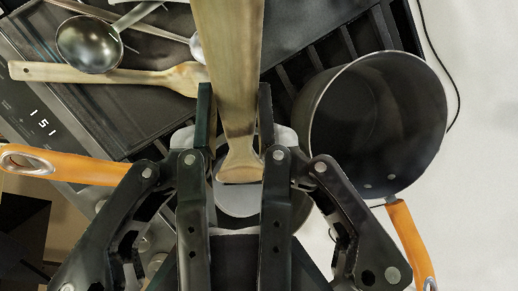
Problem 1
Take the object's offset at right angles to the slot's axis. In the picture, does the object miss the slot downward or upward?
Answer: It misses downward in the picture.
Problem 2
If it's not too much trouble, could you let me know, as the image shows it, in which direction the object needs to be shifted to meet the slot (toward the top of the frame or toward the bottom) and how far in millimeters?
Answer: Toward the top of the frame, 3 mm
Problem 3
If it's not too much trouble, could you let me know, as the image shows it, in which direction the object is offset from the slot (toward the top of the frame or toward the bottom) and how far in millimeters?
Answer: Toward the bottom of the frame, 3 mm
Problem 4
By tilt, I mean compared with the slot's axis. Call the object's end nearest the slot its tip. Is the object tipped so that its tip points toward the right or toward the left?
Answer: Its tip points toward the right.
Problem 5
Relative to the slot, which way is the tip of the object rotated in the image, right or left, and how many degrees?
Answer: Right, 11 degrees
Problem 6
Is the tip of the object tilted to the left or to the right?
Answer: The tip is tilted to the right.
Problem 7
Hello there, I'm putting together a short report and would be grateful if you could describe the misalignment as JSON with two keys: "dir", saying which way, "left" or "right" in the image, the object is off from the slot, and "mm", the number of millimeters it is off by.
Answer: {"dir": "left", "mm": 4}
